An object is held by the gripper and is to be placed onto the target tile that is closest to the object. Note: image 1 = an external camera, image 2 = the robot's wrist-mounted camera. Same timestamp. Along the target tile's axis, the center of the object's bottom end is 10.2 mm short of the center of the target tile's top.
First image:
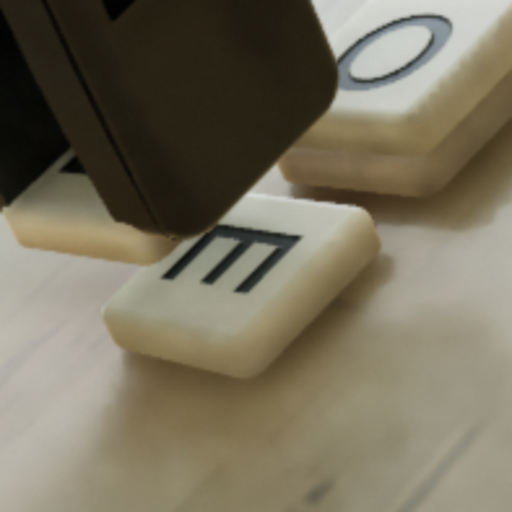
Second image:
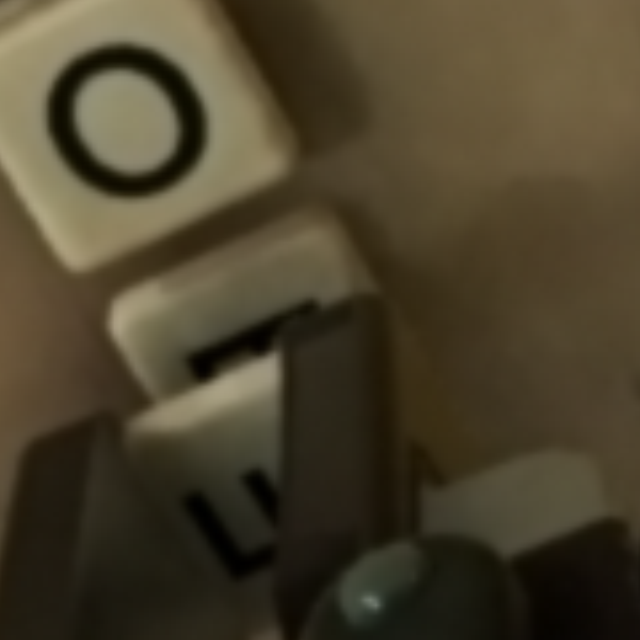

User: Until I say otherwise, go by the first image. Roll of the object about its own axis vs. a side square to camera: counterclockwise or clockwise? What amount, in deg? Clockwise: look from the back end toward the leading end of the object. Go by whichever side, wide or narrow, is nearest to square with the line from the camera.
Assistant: counterclockwise, 34°

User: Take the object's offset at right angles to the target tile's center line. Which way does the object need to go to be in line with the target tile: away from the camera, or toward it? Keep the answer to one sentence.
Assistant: It needs to go away from the camera.

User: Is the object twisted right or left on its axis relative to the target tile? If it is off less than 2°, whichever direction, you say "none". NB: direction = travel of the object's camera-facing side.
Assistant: none
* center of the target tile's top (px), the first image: (227, 259)
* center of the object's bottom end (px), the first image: (152, 189)
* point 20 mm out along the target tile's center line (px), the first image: (135, 74)
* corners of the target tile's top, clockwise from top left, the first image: (89, 312), (221, 183), (374, 202), (233, 345)
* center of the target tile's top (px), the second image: (272, 372)
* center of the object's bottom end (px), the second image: (281, 476)
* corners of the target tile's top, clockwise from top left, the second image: (99, 324), (327, 218), (442, 417), (220, 515)
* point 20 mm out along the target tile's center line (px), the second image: (272, 512)
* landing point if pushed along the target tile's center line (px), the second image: (281, 407)
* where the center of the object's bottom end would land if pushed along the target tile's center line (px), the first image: (198, 279)

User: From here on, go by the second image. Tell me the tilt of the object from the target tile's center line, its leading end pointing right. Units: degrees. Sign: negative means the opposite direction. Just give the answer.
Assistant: 1

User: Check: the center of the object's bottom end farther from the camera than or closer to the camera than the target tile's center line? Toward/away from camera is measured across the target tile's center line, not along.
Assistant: farther

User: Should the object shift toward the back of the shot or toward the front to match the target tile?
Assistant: Toward the front
